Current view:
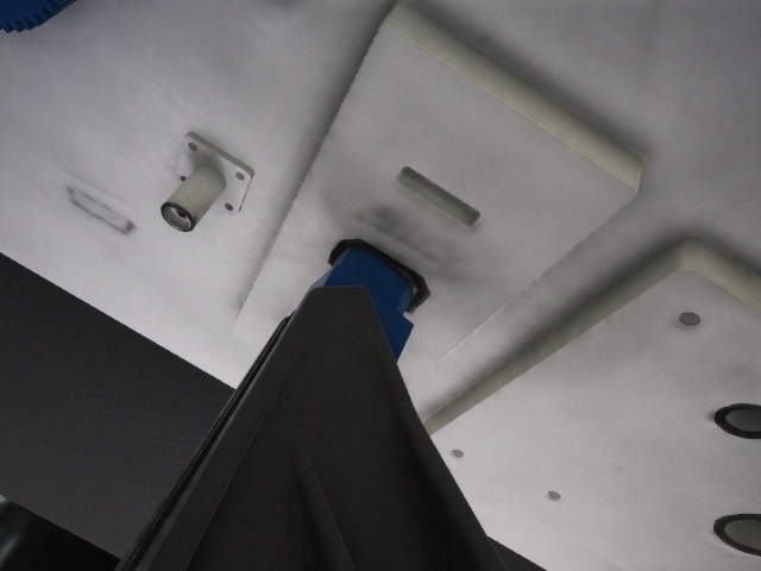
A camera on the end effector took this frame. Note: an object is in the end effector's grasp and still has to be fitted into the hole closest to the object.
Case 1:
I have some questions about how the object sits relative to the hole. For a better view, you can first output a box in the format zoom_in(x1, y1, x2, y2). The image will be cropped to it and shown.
zoom_in(300, 180, 480, 360)
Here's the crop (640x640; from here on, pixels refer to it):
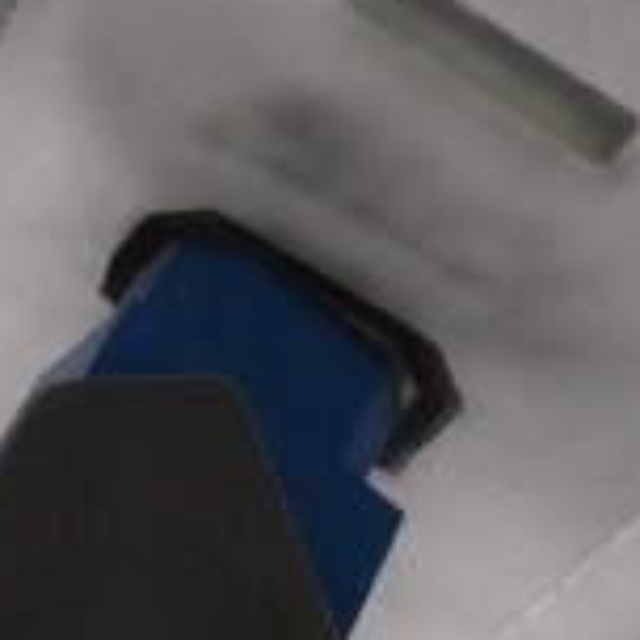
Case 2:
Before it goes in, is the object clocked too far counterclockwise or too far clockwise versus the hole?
clockwise
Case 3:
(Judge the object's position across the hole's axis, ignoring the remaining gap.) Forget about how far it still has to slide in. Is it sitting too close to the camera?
Yes
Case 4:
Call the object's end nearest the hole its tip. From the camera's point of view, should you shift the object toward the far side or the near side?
The far side
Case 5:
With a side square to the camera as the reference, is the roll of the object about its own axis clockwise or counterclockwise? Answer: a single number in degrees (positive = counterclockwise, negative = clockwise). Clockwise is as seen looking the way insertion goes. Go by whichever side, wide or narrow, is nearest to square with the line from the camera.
-16
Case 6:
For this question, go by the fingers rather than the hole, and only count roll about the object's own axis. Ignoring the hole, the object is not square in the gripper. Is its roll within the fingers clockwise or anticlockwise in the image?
Clockwise
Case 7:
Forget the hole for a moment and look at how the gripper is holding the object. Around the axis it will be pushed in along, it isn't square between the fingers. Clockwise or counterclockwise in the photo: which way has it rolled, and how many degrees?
clockwise, 3 degrees
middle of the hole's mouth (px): [284, 332]
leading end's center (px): [283, 328]
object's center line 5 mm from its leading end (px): [252, 384]
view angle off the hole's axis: 52°
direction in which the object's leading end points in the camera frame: [0.37, -0.69, 0.62]
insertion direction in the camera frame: [0.36, -0.71, 0.61]
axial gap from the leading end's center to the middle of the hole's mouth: 1.8 mm
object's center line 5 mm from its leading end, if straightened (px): [253, 386]
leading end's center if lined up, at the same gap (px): [274, 352]
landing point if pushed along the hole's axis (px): [293, 308]
